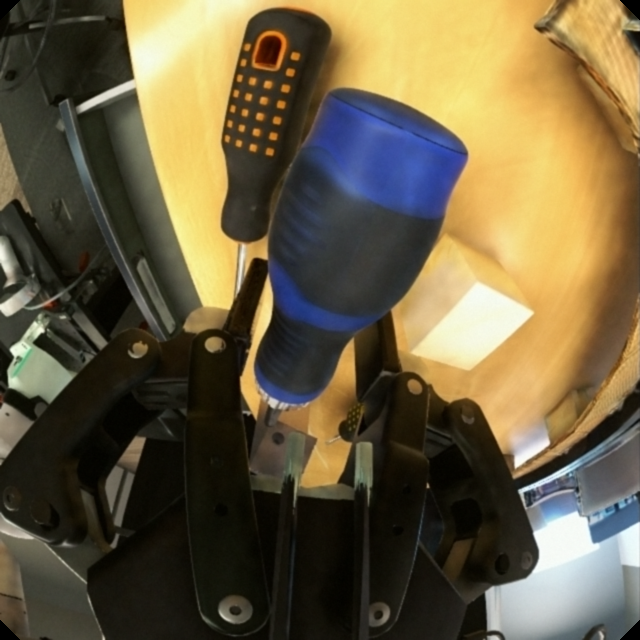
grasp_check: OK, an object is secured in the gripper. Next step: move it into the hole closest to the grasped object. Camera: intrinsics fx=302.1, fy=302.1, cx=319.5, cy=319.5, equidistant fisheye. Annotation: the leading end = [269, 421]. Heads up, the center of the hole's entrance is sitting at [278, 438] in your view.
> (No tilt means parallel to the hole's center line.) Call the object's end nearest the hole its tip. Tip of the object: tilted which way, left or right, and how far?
3° to the left
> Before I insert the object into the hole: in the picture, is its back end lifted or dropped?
Lifted
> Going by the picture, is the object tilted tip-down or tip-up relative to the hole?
tip-down
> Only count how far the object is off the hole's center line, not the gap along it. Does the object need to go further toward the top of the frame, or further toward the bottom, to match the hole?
Further toward the bottom
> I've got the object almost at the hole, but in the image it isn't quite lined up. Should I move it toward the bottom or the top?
bottom
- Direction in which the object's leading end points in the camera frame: [-0.28, 0.60, 0.75]
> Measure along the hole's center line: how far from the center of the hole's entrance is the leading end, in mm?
Can't tell exactly from nearly end-on: probably 3 to 26 mm. A side view would settle it.
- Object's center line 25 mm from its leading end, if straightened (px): [273, 413]
